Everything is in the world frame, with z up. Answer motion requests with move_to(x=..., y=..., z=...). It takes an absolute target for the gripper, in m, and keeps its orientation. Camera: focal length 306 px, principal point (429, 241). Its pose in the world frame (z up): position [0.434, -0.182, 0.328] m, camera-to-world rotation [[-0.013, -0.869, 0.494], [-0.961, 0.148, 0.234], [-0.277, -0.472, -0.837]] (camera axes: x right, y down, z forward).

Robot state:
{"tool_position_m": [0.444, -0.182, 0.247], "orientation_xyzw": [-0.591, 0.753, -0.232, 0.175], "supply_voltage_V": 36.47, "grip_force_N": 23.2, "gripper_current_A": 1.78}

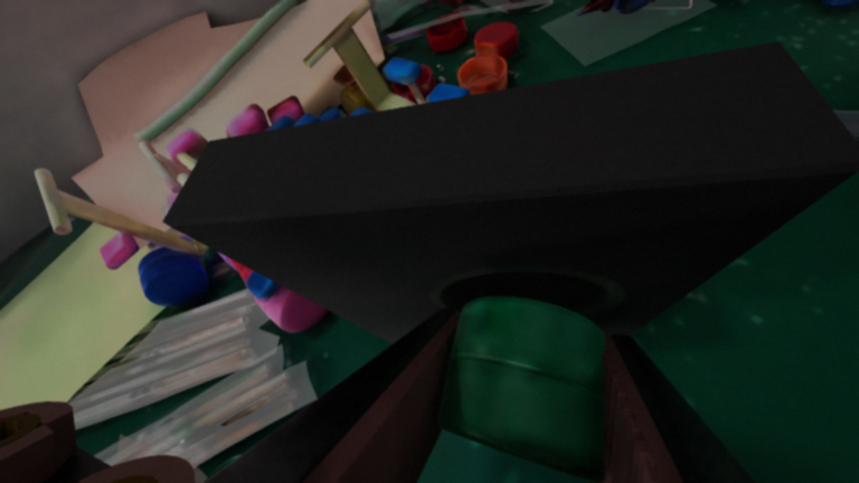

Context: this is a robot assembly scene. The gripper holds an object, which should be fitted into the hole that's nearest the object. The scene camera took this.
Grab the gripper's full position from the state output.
[0.444, -0.182, 0.247]
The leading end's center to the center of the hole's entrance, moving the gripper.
move_to(x=0.448, y=-0.181, z=0.250)
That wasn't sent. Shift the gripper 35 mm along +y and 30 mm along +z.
move_to(x=0.444, y=-0.147, z=0.277)
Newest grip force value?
23.2 N
